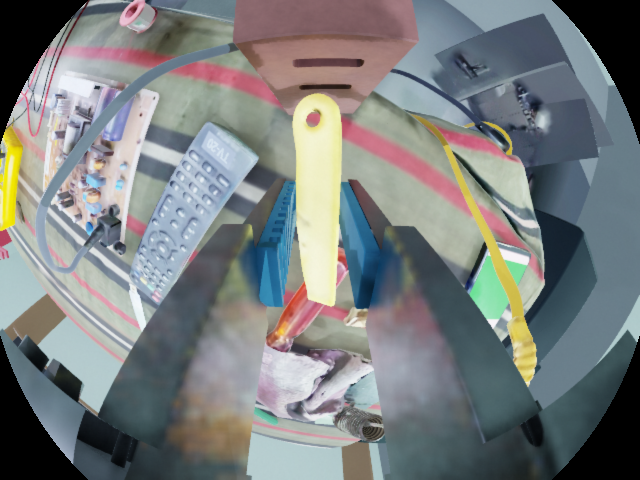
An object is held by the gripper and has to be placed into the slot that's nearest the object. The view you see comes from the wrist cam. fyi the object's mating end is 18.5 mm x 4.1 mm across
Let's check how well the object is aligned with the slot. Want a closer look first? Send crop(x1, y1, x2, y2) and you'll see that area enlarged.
crop(160, 10, 420, 270)
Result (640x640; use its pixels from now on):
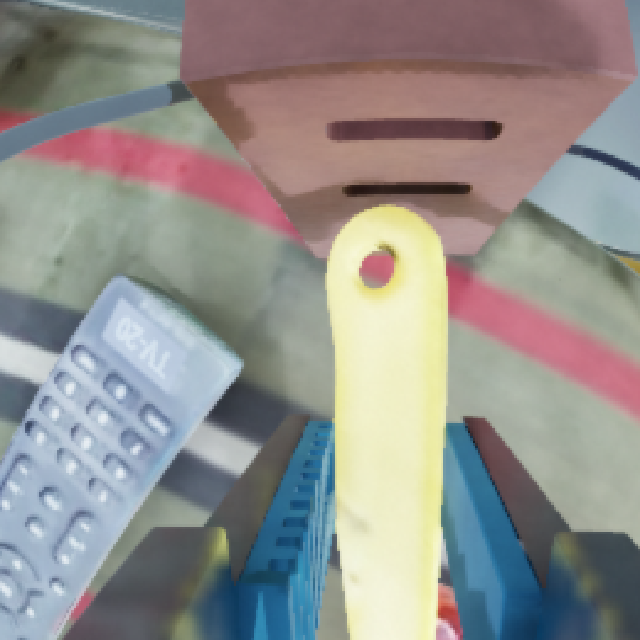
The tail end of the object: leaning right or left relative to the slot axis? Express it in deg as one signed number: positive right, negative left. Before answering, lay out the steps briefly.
Leading end at [384, 207]
50 mm back along its center line: [390, 521]
If it were straight, that would be at [394, 522]
The difference has a component of 4.4 px left
At about 6.2 px/mm, that's 4.4 / 6.2 = 0.7 mm
Its tail end leans asin(0.7 / 50) = 1° that way, so its leading end points right
So: -1
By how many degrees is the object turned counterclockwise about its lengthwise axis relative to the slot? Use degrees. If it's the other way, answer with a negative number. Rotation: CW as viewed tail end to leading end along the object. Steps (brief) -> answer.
Across its leading end, its midline runs from [355, 210] to [414, 204]
Matched to the slot, that would run from [352, 208] to [416, 206]
So it's rolled about 22° counterclockwise
So: 22
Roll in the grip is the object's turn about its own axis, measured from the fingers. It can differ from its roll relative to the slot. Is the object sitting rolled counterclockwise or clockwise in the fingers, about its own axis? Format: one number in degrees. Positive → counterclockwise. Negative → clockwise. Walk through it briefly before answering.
Across its leading end, its midline runs from [355, 210] to [414, 204]
Square in the fingers, that would run from [352, 208] to [416, 207]
So it's rolled about 22° counterclockwise
So: 22
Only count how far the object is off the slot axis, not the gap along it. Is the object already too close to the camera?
Yes
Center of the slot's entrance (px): [407, 188]
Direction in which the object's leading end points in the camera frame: [-0.02, -0.93, -0.37]
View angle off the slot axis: 73°
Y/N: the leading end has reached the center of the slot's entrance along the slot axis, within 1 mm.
No
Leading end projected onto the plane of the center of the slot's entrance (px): [383, 174]
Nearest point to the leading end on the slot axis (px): [408, 218]
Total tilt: 1°
